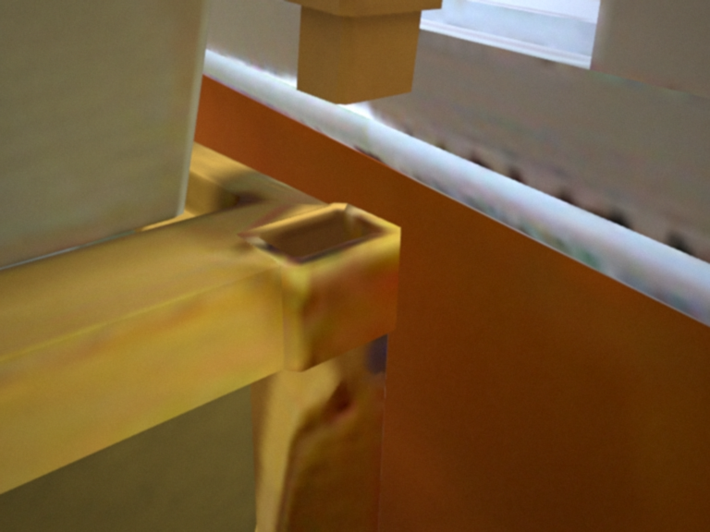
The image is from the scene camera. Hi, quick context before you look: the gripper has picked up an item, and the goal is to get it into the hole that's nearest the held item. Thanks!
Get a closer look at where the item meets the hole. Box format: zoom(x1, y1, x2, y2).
zoom(120, 0, 530, 410)
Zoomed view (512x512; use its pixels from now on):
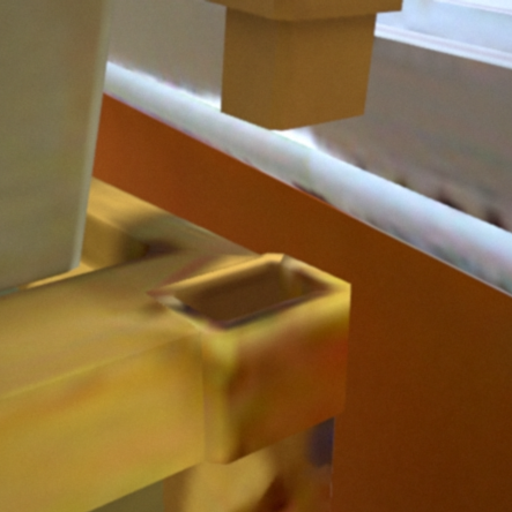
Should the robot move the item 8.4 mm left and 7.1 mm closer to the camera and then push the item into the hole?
Not yet. Swing the item's top 4 degrees left, pivoting on its leading end. Roll it 6 degrees clockwise, as seen from its top. Then make that move, and guide it straight in.
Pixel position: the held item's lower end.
[293, 112]
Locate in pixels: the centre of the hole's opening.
[248, 290]
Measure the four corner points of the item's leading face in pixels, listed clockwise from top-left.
[214, 110], [309, 94], [369, 113], [275, 132]
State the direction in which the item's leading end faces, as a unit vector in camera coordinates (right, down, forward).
[-0.09, 0.88, 0.47]
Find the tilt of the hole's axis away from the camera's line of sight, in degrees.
66
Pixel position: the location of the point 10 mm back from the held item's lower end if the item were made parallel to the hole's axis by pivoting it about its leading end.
[295, 57]
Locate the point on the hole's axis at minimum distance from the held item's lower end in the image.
[248, 120]
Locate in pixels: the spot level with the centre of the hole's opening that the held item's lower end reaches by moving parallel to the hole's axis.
[290, 276]
